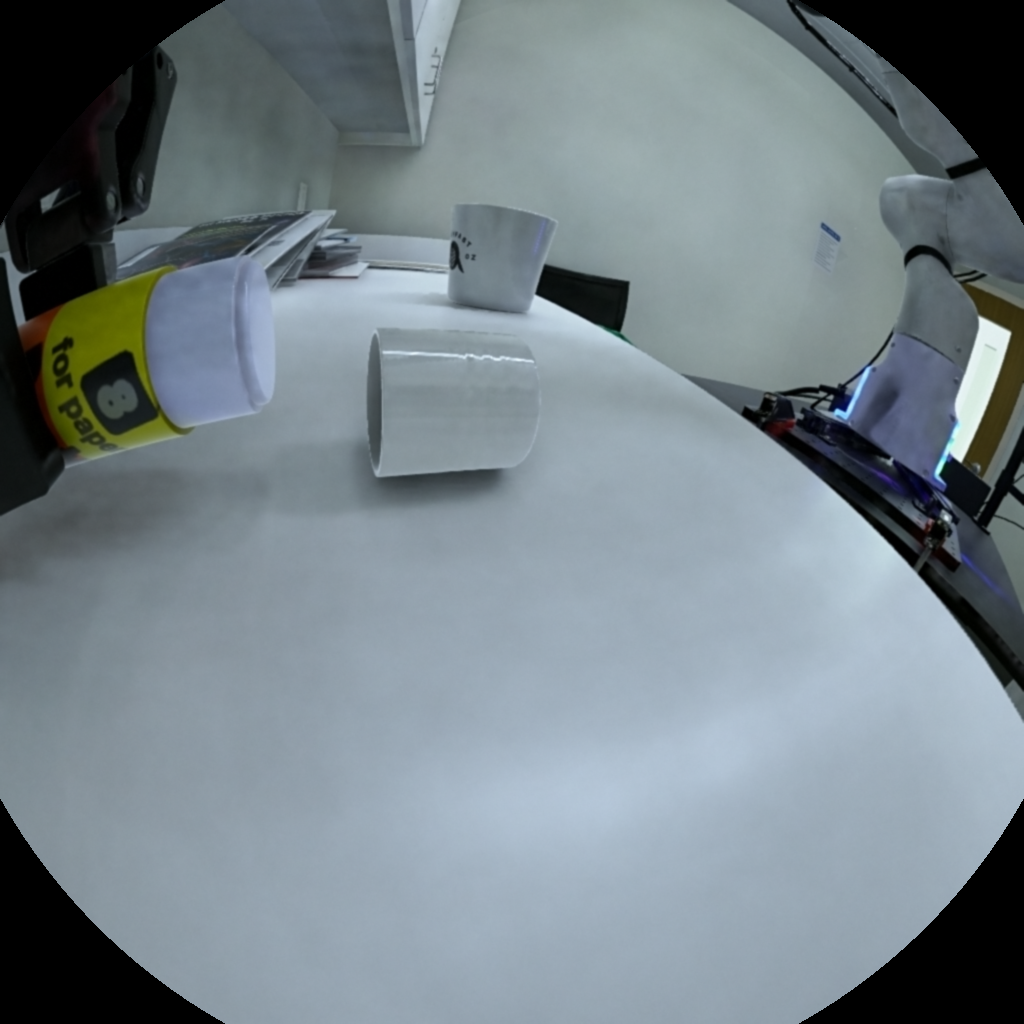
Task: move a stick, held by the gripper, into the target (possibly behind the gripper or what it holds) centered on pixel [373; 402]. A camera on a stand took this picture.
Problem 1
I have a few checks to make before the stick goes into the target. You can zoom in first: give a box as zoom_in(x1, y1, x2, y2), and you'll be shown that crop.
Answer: zoom_in(20, 0, 550, 530)
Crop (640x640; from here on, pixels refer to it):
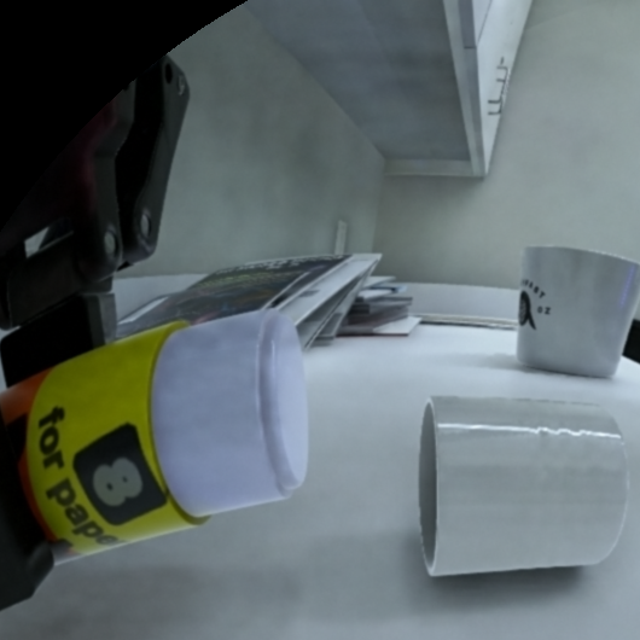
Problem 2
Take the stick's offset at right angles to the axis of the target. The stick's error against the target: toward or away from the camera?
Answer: Toward
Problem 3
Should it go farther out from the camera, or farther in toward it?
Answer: Farther out from the camera, 8.2 mm.
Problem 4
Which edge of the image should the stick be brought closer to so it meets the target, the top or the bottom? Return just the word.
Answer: bottom
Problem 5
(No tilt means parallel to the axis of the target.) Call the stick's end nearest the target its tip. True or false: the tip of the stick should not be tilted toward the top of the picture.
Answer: True
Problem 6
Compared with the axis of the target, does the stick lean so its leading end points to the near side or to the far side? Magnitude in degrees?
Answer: 2° to the near side
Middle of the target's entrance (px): (426, 486)
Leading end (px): (294, 400)
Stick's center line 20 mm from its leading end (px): (167, 428)
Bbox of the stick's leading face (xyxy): [275, 313, 309, 486]
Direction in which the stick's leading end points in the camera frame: [0.92, -0.17, 0.37]
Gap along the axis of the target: 20.0 mm
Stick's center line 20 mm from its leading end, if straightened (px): (165, 417)
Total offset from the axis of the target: 16.2 mm
